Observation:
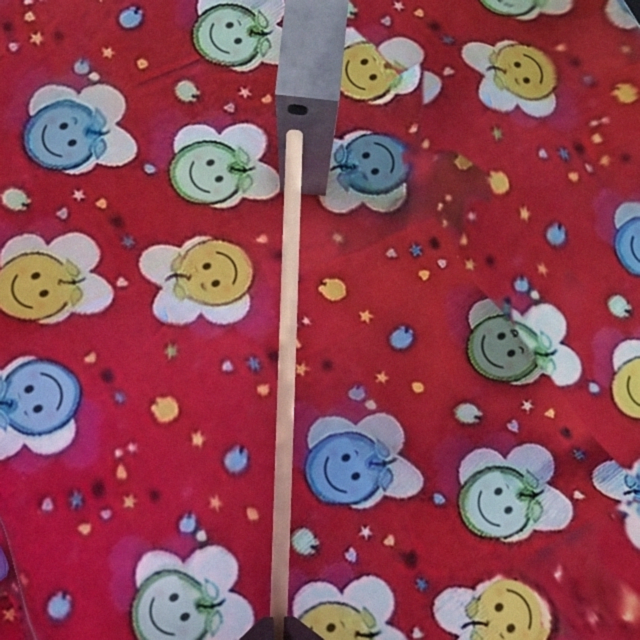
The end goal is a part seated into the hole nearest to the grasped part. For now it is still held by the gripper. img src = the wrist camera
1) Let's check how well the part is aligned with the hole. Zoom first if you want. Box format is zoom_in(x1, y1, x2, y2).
zoom_in(200, 80, 350, 230)
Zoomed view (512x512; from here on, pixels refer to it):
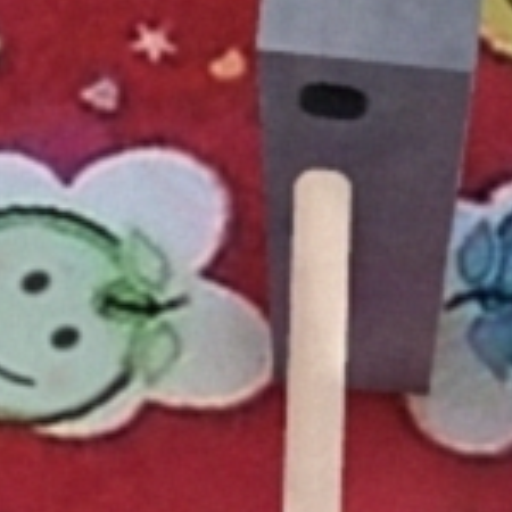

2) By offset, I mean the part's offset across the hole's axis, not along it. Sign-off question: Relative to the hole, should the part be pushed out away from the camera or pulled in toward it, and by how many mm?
In toward the camera, 2 mm

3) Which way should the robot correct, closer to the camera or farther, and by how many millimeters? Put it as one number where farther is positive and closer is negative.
-2 mm

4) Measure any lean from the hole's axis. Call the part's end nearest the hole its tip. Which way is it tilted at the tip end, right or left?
left

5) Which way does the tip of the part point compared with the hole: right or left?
Left

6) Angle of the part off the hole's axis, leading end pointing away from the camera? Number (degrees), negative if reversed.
0

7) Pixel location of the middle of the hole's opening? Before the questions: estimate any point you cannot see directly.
(333, 101)

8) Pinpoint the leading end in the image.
(322, 180)

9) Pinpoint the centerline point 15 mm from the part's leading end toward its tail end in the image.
(317, 348)

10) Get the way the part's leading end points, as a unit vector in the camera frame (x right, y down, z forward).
[0.02, -0.98, 0.18]

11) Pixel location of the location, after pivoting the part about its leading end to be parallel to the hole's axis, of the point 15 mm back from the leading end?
(305, 348)

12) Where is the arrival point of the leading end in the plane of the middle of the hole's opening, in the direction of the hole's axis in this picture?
(329, 115)
